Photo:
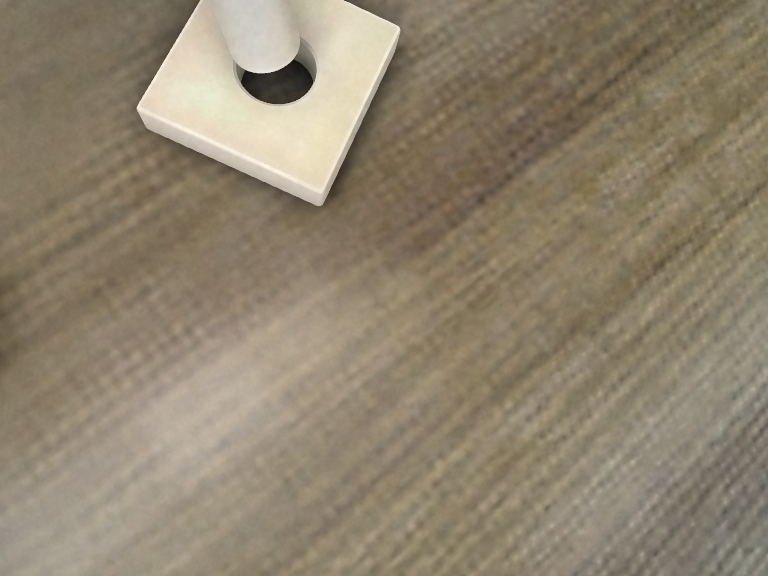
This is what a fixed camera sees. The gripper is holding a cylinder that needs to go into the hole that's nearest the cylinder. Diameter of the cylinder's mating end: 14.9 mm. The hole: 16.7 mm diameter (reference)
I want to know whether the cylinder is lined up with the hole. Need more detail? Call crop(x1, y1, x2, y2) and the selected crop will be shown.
crop(170, 0, 330, 160)
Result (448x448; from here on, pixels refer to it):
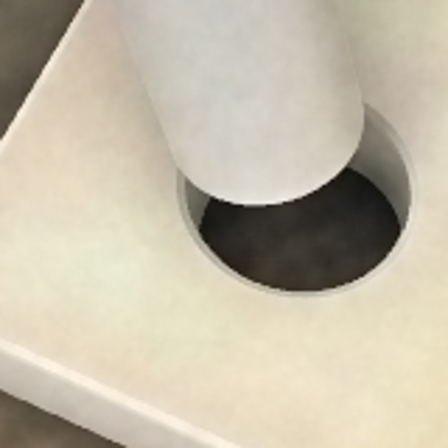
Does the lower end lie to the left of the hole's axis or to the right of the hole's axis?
left
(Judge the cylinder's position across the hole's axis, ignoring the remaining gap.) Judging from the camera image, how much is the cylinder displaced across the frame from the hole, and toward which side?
2.0 mm toward the left
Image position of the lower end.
(267, 127)
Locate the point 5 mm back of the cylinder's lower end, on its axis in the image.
(251, 77)
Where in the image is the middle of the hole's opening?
(298, 187)
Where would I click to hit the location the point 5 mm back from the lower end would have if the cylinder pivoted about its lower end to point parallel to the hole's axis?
(264, 86)
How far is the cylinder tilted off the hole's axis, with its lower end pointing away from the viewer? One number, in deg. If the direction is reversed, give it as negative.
-10
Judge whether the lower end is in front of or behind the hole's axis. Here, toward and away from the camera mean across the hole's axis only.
behind
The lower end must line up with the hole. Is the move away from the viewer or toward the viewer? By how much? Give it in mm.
2.0 mm toward
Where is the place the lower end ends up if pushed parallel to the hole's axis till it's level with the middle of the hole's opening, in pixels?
(270, 164)
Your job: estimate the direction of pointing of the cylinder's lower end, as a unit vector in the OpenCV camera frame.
[0.05, 0.34, 0.94]
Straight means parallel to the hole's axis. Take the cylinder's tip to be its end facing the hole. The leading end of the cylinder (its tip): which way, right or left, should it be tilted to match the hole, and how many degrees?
Left, 10°
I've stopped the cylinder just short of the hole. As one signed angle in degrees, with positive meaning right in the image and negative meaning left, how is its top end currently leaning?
-10°
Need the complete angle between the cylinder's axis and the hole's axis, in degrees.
14
